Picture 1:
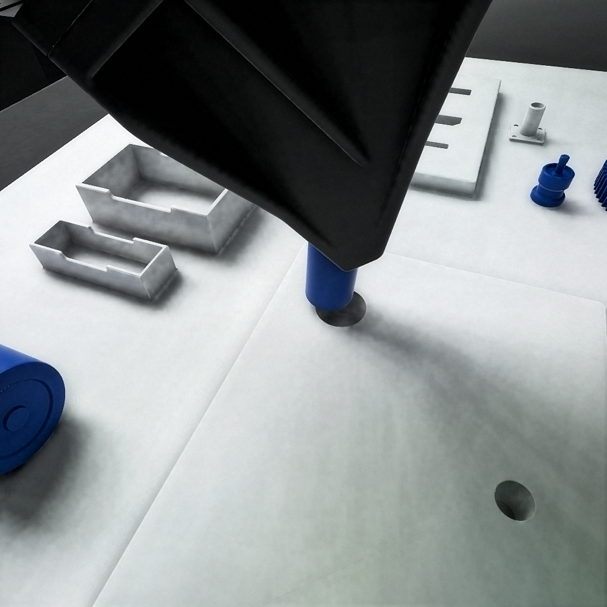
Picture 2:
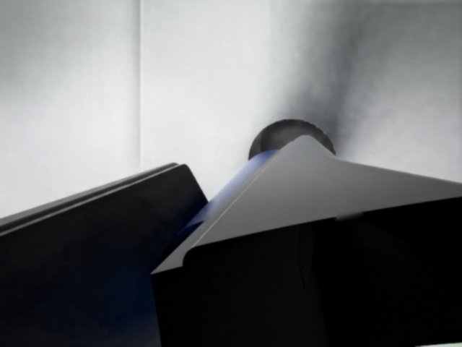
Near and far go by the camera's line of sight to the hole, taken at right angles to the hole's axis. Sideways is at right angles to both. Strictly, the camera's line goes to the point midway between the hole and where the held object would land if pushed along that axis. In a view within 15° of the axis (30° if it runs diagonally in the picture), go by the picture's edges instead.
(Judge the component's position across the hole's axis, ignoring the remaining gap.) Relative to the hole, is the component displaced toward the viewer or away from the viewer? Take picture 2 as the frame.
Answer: Away from the viewer

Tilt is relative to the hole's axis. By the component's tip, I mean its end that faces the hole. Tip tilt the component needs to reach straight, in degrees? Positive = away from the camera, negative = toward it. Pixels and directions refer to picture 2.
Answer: -5°

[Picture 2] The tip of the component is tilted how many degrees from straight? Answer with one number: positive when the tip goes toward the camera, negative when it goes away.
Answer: -5°
